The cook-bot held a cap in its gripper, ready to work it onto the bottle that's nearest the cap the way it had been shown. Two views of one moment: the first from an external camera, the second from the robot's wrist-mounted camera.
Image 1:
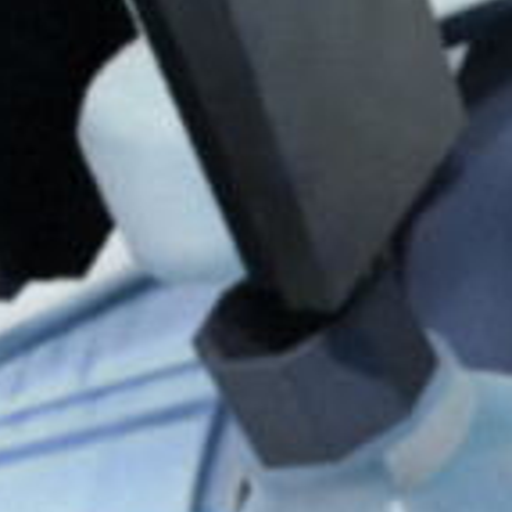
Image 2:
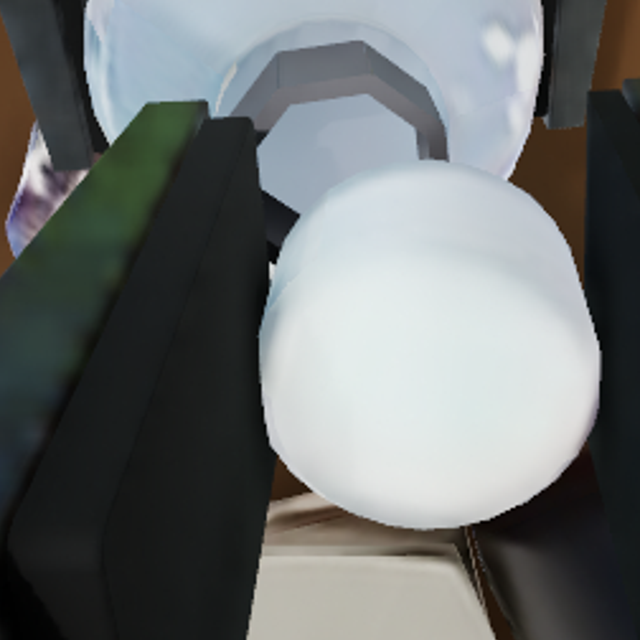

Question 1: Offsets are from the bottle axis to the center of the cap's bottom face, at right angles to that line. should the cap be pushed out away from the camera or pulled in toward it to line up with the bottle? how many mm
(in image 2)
pulled in toward the camera, 8 mm
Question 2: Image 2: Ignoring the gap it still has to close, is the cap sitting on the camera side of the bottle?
No
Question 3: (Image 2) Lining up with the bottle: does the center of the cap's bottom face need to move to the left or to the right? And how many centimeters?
Left, 0.4 cm
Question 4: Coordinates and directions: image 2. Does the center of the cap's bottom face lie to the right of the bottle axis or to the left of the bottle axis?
Right
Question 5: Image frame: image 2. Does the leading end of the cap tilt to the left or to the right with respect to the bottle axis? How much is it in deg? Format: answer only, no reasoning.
Right, 7°
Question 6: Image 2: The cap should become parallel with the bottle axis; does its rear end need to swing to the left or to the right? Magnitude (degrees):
Right, 7°
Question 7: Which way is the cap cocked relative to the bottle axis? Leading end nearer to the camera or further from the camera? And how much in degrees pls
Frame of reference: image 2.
Further, 2°
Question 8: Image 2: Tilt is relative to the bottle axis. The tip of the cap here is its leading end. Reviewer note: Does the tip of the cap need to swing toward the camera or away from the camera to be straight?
The tip needs to swing 2° toward the camera.
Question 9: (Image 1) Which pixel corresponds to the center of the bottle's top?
(288, 302)
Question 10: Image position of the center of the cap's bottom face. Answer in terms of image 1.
(253, 198)
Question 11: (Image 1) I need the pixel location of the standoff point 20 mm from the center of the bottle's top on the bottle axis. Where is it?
(173, 89)
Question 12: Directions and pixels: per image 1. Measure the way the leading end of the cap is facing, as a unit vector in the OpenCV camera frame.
[0.37, 0.86, 0.36]
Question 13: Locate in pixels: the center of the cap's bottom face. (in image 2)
(424, 303)
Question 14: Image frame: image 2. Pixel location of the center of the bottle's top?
(341, 187)
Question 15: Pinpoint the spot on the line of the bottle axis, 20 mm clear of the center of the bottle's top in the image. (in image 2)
(367, 321)
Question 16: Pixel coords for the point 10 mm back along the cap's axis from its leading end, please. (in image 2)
(426, 376)
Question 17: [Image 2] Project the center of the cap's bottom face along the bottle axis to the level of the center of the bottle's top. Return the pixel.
(415, 271)
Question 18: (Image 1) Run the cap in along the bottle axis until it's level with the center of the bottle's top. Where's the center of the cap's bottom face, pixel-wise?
(281, 250)
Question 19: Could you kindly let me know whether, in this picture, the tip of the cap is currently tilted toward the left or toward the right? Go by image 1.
The tip is tilted toward the left.
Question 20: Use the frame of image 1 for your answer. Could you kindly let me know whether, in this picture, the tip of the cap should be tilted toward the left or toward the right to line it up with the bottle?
The tip should be tilted toward the right.
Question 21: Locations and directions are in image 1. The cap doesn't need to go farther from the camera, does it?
No, it doesn't.
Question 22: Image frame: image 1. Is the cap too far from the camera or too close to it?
Too far from the camera, by 9 mm.
